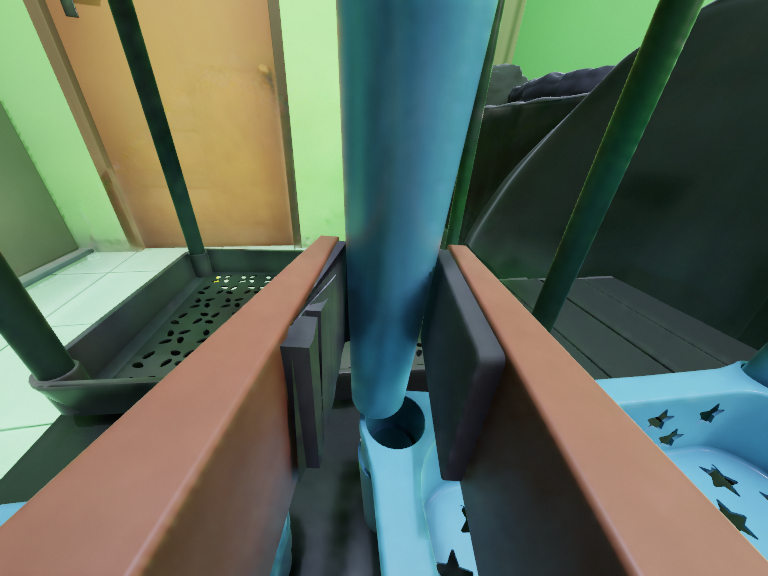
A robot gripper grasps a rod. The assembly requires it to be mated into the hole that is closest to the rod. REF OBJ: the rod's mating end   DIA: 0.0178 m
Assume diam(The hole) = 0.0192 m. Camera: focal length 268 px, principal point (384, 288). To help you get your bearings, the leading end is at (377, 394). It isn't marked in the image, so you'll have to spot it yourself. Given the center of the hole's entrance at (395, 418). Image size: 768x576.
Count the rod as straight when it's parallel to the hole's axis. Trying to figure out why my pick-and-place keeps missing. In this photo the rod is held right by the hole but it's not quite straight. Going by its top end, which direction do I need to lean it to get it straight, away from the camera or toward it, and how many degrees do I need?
Away from the camera, 7°
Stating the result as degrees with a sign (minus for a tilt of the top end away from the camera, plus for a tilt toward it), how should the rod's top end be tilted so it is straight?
-7°
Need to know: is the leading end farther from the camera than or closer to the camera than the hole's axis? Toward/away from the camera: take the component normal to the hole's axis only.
Farther
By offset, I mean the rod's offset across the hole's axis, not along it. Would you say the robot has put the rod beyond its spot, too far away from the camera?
Yes
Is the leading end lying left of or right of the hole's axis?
Left
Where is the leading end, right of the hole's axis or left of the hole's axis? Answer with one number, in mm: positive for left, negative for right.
6.6
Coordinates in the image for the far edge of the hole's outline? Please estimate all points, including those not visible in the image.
(397, 393)
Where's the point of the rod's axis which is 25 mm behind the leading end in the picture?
(382, 346)
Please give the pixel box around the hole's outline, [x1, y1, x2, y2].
[365, 393, 425, 448]
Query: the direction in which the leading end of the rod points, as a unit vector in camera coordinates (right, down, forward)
[-0.07, 0.79, 0.60]
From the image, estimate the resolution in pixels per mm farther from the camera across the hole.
2.8
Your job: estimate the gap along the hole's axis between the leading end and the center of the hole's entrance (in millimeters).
3.3
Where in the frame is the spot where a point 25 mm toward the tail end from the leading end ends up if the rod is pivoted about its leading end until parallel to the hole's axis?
(382, 338)
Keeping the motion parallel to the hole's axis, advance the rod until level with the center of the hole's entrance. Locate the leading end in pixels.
(377, 401)
